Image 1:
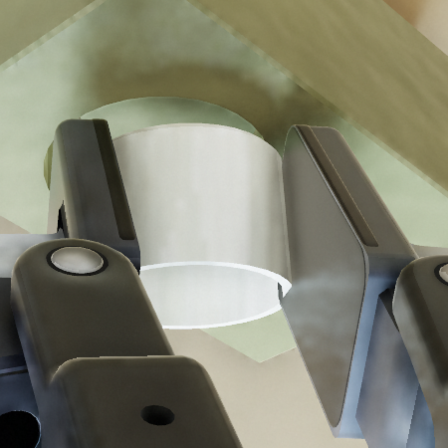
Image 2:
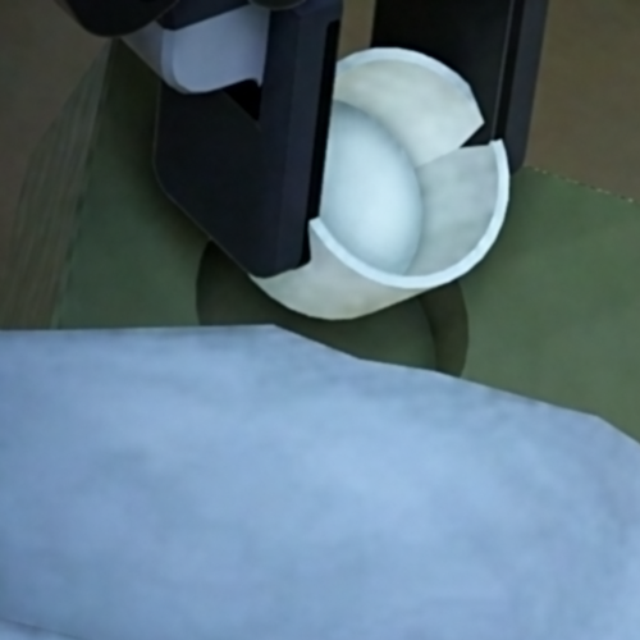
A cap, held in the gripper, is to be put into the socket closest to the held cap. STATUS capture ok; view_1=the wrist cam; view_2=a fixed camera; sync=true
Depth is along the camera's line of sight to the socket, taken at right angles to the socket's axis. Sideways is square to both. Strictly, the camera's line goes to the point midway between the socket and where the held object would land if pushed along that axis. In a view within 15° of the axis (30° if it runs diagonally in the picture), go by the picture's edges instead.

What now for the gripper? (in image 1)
Tilt the cap's tail end 13° nearer to the camera, pivoting on its leading end. Shift the cap 4 mm to the left and 10 mm further from the camera. Then guide it straight in.
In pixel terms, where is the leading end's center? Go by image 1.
(181, 162)
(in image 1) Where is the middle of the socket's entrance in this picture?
(155, 169)
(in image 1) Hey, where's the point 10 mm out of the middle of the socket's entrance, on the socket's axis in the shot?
(159, 227)
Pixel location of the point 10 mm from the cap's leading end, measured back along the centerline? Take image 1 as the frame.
(185, 233)
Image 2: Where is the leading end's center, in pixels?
(321, 204)
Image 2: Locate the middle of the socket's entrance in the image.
(333, 312)
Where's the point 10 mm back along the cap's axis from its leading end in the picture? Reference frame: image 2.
(364, 184)
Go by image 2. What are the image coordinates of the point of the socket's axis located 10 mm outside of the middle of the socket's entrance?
(365, 277)
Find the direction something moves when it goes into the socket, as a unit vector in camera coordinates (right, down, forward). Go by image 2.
[-0.40, 0.37, 0.84]
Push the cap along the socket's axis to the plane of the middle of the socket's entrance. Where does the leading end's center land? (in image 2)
(301, 228)
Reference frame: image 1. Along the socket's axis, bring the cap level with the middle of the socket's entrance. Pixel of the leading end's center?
(178, 124)
